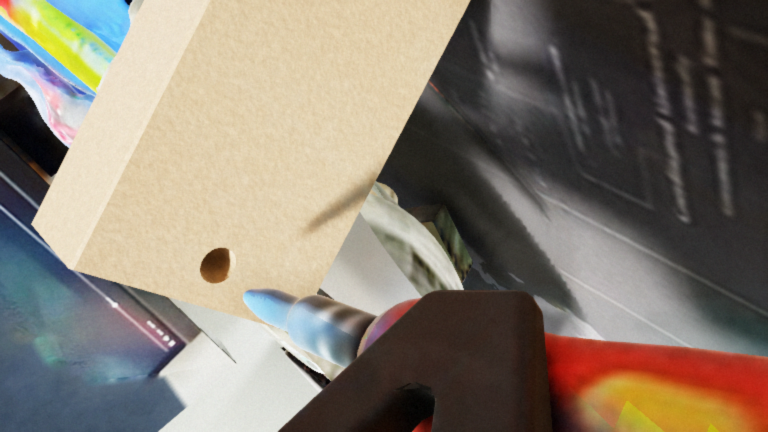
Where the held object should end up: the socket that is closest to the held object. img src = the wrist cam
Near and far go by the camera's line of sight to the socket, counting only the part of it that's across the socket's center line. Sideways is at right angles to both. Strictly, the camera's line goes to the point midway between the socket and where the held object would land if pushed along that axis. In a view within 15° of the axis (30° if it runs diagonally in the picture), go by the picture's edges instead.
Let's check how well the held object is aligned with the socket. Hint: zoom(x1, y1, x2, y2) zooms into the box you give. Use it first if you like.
zoom(160, 220, 370, 430)
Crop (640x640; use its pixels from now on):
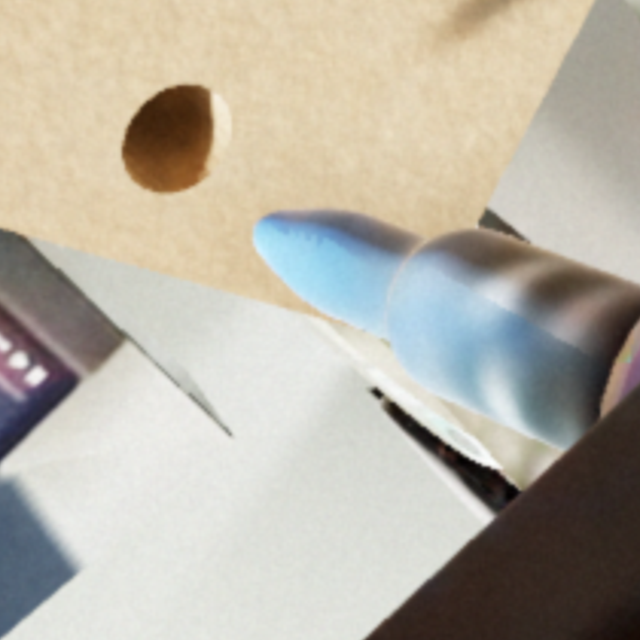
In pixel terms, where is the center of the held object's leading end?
(264, 230)
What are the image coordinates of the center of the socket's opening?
(177, 139)
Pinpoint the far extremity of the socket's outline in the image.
(213, 170)
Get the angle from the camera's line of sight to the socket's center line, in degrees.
38 deg
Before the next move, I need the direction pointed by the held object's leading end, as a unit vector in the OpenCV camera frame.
[-0.70, -0.17, 0.70]
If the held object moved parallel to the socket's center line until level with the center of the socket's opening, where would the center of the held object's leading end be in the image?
(212, 185)
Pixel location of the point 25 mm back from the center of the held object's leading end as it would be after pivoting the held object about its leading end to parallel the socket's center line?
(530, 462)
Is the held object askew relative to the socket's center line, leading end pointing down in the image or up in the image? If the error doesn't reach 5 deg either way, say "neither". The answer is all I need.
down
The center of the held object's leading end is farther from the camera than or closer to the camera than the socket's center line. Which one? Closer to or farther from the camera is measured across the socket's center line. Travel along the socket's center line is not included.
farther
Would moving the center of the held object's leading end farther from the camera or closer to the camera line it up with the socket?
closer
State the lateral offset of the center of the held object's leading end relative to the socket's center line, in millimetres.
4 mm
